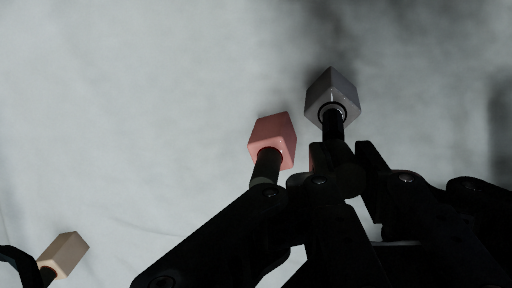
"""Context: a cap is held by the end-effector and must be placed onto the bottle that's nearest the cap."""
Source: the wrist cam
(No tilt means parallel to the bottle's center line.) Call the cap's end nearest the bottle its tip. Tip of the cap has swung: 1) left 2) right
1
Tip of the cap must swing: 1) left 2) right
2
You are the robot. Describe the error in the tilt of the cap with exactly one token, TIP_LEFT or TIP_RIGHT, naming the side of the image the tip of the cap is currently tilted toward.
TIP_LEFT
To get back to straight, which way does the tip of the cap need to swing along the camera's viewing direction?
Toward the camera
